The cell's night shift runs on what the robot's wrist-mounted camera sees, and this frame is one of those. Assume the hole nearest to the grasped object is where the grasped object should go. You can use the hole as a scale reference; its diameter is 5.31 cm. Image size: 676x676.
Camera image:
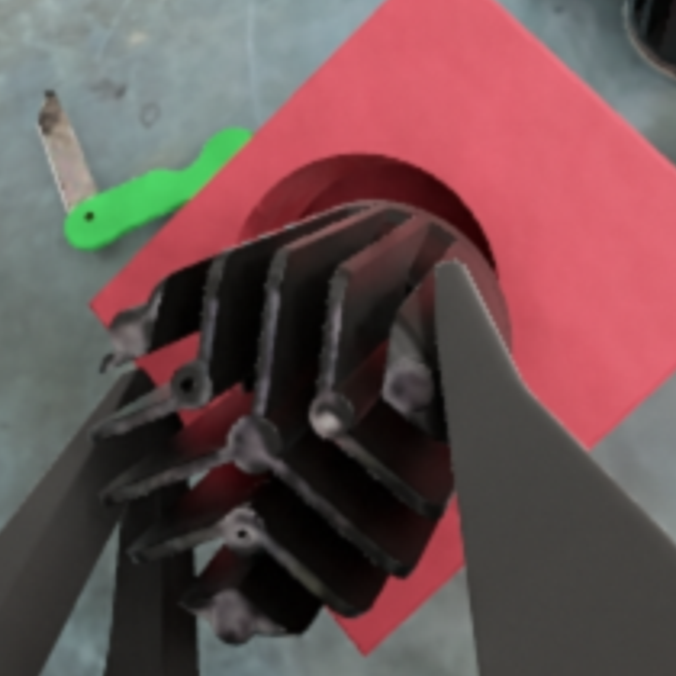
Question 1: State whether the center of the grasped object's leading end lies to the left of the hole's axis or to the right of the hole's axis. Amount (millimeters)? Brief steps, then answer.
Leading end at (377, 333), hole at (358, 292)
Gap along the axis ≈ 1.7 mm
Pushed straight in, it lands at (379, 332)
Its miss has a component of 20.4 px to the right
Scale that way ≈ 5.18 px/mm
Offset = 20.4 / 5.18 = 3.9 mm
So: 3.9 mm right
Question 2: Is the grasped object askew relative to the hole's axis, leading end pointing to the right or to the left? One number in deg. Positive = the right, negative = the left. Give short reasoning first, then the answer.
Leading end at (377, 333)
50 mm back along its center line: (309, 394)
If it were straight, that would be at (300, 372)
The difference has a component of 8.3 px to the right
At about 6.97 px/mm, that's 8.3 / 6.97 = 1.2 mm
Its back end leans asin(1.2 / 50) = 1° that way, so its leading end points to the left
So: -1
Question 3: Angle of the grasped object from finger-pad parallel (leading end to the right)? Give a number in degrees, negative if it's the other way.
1
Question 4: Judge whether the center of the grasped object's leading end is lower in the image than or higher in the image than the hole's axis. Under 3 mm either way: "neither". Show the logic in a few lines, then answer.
Leading end at (377, 333), hole at (358, 292)
Gap along the axis ≈ 1.7 mm
Pushed straight in, it lands at (379, 332)
Its miss has a component of 39.5 px toward the bottom of the picture
Scale that way ≈ 5.42 px/mm
Offset = 39.5 / 5.42 = 7.3 mm
So: lower
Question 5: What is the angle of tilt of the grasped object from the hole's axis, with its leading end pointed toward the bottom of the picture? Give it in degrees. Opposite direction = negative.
-3
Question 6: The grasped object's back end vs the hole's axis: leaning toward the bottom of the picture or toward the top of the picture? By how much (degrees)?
3 degrees down
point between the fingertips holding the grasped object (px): (300, 346)
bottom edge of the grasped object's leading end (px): (380, 470)
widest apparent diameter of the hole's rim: 287 px
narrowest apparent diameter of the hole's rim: 270 px
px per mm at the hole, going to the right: 5.1
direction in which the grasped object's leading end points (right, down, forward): [0.27, 0.08, 0.96]
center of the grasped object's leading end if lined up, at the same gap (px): (356, 293)
